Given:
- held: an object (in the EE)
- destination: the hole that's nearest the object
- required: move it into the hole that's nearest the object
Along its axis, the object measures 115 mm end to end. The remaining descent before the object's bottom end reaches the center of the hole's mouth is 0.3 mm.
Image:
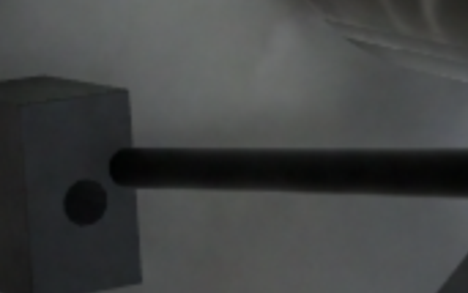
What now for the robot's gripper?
Swing the object's back end 6° toward the bottom of the picture, pivoting on its leading end. Move the object 4.5 mm toward the bottom of the picture and 3.3 mm nearer to the camera. Then slide it straight in.
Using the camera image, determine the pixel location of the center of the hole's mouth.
(85, 202)
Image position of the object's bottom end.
(127, 167)
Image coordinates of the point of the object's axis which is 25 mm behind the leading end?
(247, 169)
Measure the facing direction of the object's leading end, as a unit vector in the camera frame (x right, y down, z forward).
[-0.59, 0.11, 0.80]
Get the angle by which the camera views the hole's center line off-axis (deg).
25°
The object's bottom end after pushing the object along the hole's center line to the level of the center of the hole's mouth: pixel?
(125, 167)
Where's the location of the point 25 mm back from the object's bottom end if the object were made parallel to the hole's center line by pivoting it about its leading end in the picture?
(238, 193)
